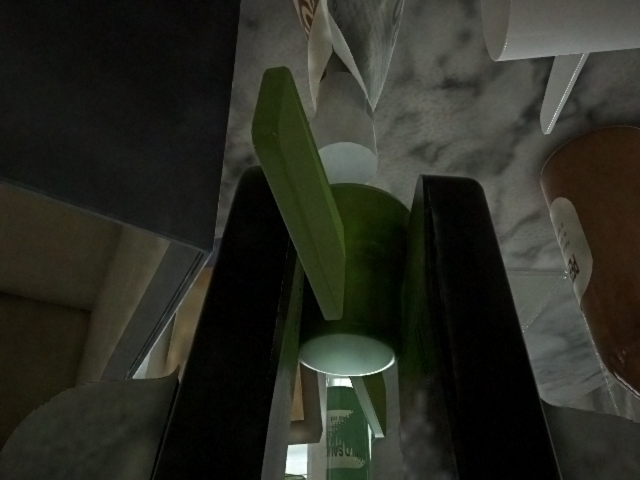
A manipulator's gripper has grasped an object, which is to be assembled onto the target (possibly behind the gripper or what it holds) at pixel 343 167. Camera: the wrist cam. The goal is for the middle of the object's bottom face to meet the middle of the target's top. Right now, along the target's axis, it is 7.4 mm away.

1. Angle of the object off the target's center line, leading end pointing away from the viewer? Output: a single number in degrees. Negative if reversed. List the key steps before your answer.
If it were straight, the object would be seen about 52° from end-on
It's seen about 50° from end-on
Its rear end leans 52 - 50 = 2° toward the viewer, so its leading end points away from the viewer
=> 2
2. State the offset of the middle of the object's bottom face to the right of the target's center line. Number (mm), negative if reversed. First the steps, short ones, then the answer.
Leading end at (348, 218), target at (343, 167)
Gap along the axis ≈ 7.4 mm
Pushed straight on, it lands at (346, 177)
Its miss has a component of 3.1 px to the right
Scale that way ≈ 7.01 px/mm
Offset = 3.1 / 7.01 = 0.4 mm
=> 0.4
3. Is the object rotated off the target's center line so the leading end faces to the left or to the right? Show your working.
Leading end at (348, 218)
20 mm back along its center line: (343, 352)
If it were straight, that would be at (355, 355)
The difference has a component of 12.3 px to the left
At about 8.72 px/mm, that's 12.3 / 8.72 = 1.4 mm
Its rear end leans asin(1.4 / 20) = 4° that way, so its leading end points to the right
=> Right
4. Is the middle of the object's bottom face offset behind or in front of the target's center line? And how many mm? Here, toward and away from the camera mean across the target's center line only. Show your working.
Leading end at (348, 218), target at (343, 167)
Gap along the axis ≈ 7.4 mm
Pushed straight on, it lands at (346, 177)
Its miss has a component of 10.0 px away from the viewer
Scale that way ≈ 4.75 px/mm
Offset = 10.0 / 4.75 = 2.1 mm
=> Behind, 2.1 mm
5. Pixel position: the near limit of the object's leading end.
(347, 173)
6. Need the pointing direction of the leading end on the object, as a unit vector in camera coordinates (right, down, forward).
[0.06, -0.79, 0.61]
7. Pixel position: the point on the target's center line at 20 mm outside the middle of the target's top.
(348, 290)
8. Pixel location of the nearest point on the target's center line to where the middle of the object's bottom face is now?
(345, 208)
